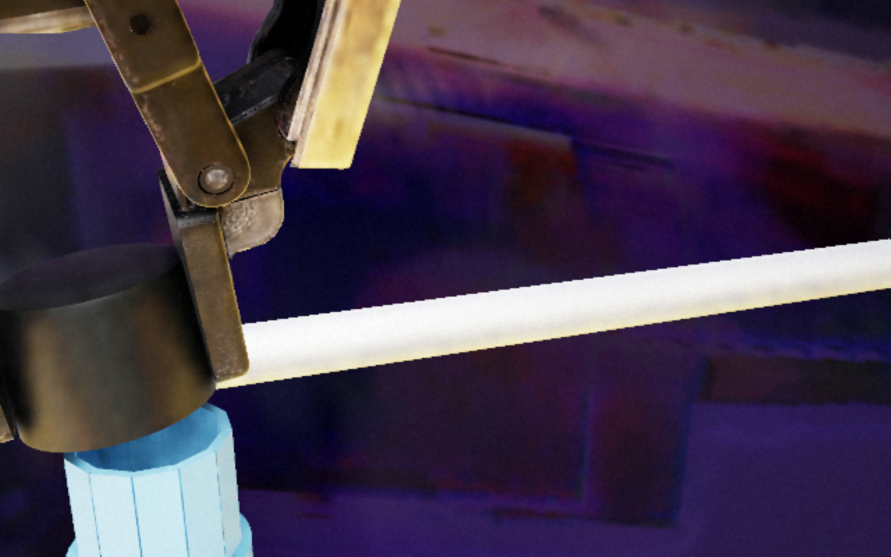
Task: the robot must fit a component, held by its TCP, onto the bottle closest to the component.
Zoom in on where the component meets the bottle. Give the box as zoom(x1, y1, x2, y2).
zoom(0, 157, 400, 557)
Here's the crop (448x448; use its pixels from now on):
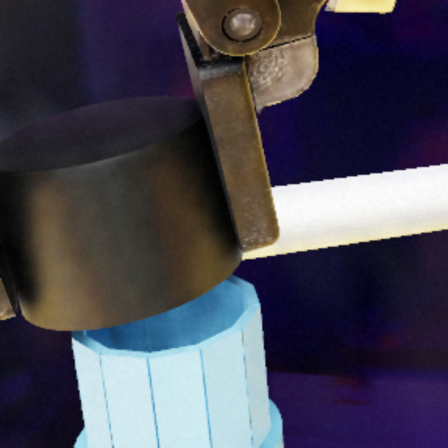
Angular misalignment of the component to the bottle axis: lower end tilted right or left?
Right
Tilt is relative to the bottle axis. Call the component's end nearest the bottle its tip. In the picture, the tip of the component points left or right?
right
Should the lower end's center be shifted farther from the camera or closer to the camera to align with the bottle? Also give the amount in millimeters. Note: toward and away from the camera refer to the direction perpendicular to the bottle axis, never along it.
3 mm closer
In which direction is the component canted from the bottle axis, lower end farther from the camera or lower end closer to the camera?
Closer
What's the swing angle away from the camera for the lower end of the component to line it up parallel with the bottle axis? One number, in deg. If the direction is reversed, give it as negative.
4
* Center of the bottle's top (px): (166,309)
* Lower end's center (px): (135,277)
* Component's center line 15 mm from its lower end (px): (112,197)
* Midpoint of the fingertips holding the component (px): (131,256)
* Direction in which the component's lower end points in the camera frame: [0.15, 0.94, 0.32]
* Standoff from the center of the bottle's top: 5 mm
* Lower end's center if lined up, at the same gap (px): (162,281)
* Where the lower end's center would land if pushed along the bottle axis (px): (138,304)
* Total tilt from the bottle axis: 9°
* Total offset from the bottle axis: 5 mm
